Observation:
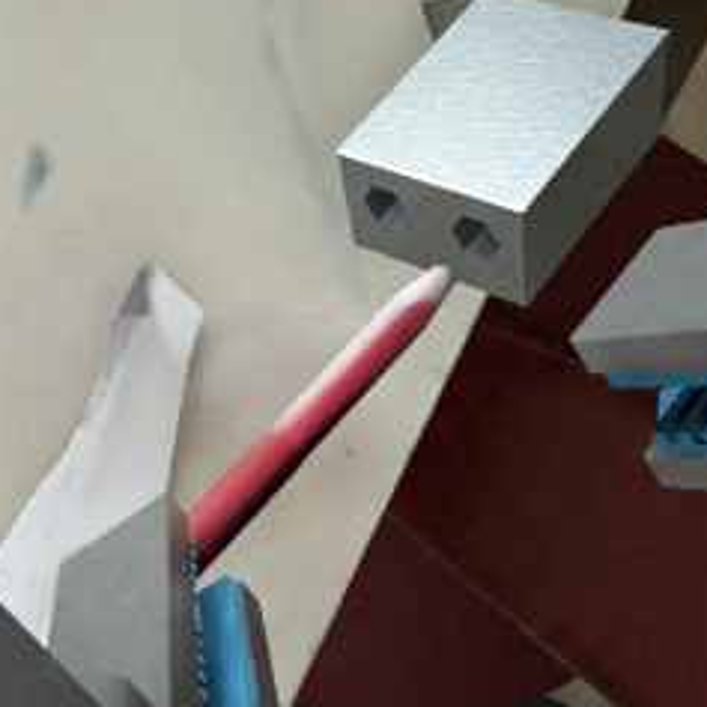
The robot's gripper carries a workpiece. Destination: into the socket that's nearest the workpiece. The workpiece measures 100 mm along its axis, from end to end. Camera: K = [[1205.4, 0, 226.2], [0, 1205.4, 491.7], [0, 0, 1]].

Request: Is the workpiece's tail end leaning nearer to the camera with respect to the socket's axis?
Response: no
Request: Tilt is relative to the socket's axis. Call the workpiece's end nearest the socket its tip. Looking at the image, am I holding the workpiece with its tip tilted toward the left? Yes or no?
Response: No
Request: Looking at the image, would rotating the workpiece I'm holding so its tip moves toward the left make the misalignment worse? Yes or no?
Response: No
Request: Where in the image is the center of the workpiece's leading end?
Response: (452, 268)
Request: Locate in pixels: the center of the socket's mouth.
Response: (475, 237)
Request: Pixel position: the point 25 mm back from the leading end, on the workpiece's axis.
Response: (372, 353)
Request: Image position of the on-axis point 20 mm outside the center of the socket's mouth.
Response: (419, 306)
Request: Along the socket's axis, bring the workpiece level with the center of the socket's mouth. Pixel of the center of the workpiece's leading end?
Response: (476, 238)
